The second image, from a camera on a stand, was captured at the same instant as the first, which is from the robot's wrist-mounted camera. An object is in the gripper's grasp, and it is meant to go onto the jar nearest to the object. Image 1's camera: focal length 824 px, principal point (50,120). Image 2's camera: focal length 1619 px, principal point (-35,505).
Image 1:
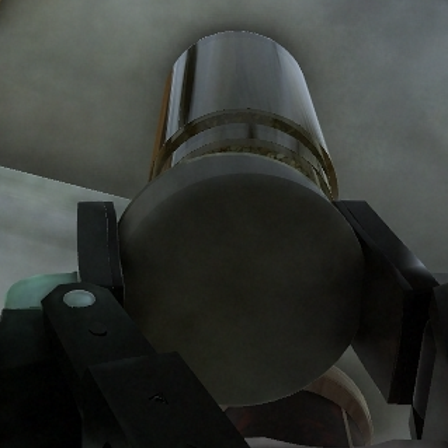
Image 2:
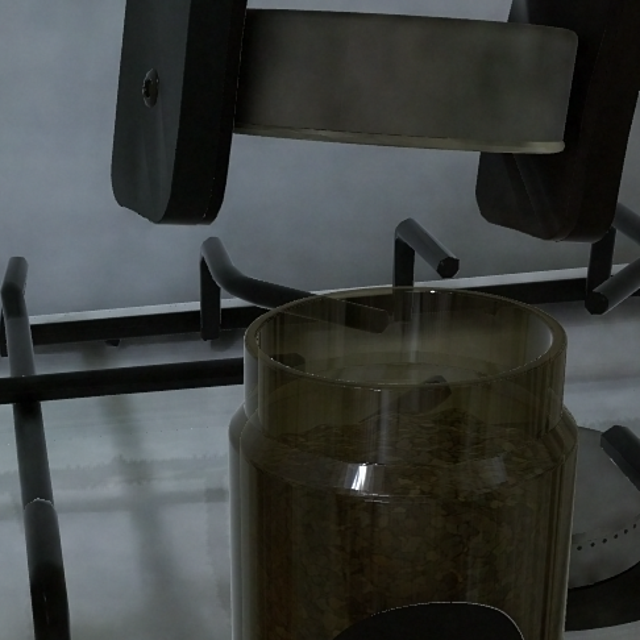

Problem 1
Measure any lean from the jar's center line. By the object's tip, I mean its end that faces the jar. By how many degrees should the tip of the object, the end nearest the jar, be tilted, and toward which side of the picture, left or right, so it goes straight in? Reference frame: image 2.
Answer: 6° to the right

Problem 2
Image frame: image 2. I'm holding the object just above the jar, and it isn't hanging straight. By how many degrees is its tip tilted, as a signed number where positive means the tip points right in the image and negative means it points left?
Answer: -6°

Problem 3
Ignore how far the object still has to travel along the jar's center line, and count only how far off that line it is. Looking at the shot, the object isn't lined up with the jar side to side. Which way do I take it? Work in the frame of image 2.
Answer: Right

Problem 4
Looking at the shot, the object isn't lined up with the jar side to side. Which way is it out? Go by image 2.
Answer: Left

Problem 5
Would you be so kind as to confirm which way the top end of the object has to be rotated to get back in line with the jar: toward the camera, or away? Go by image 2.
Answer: Toward

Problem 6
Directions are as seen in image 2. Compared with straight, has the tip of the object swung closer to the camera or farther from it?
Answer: closer

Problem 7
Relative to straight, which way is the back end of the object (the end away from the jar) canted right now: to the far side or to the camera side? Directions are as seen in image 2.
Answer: Far side

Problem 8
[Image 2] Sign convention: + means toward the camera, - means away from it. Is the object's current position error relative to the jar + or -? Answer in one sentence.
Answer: The error is -.

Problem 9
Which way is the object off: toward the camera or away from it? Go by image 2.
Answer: Away from the camera, 1 mm.

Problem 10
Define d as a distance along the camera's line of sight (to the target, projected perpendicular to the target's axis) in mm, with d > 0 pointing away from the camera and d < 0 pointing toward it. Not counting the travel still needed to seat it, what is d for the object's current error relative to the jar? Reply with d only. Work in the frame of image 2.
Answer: 1
